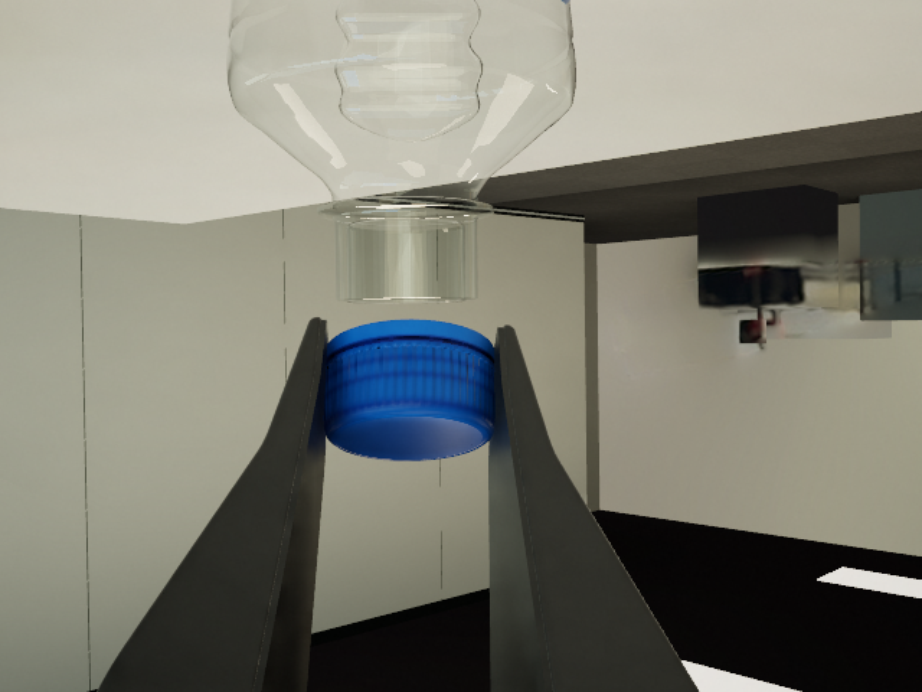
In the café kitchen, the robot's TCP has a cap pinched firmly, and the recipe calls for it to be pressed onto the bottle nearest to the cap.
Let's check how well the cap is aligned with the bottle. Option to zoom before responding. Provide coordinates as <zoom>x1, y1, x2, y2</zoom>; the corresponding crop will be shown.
<zoom>300, 230, 570, 500</zoom>
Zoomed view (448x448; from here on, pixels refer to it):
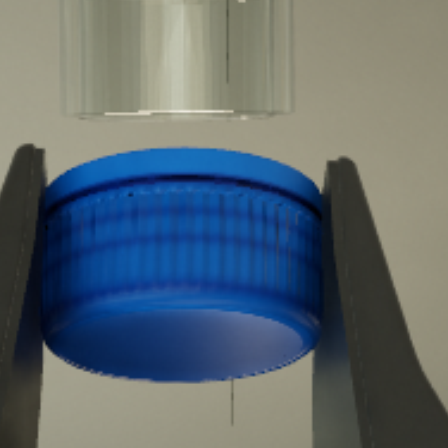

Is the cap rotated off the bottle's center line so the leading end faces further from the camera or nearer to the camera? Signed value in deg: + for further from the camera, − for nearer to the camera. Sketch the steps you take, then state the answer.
If it were straight, the cap would be seen about 91° from end-on
It's seen about 68° from end-on
Its back end leans 91 - 68 = 23° nearer to the camera, so its leading end points further from the camera
So: +23
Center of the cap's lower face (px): (182, 205)
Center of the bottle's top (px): (177, 117)
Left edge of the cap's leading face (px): (40, 206)
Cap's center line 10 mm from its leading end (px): (182, 289)
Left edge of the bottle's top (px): (58, 119)
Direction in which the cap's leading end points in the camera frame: [-0.03, -0.92, 0.39]
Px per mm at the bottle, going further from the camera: 0.3
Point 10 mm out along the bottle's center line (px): (178, 206)
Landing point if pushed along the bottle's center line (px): (181, 117)
